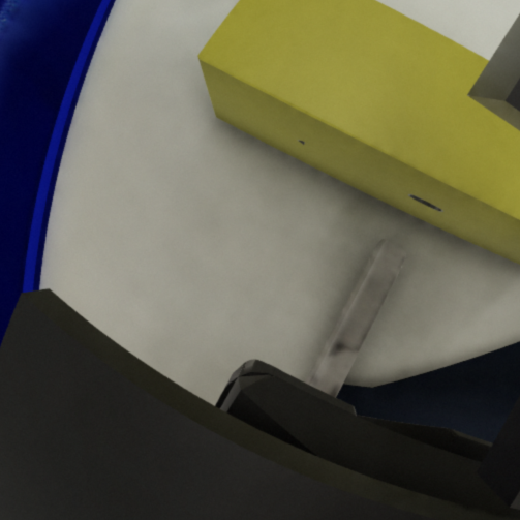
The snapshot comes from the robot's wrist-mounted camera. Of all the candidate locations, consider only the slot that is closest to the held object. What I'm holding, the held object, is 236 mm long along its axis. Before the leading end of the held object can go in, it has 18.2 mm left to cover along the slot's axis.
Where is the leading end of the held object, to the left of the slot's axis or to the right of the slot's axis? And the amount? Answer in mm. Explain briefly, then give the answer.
Leading end at (394, 245), slot at (425, 203)
Gap along the axis ≈ 18.2 mm
Pushed straight in, it lands at (413, 200)
Its miss has a component of 12.7 px left
Scale that way ≈ 2.75 px/mm
Offset = 12.7 / 2.75 = 4.6 mm
Answer: left, 4.6 mm
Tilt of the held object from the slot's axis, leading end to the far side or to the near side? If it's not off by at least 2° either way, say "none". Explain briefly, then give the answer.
If it were straight, the held object would be seen about 79° from end-on
It's seen about 74° from end-on
Its rear end leans 79 - 74 = 5° to the near side, so its leading end points to the far side
Answer: far side
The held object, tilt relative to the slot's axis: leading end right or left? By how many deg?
right, 4°
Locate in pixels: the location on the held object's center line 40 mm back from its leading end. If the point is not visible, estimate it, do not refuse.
(342, 346)
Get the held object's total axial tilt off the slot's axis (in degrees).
7°
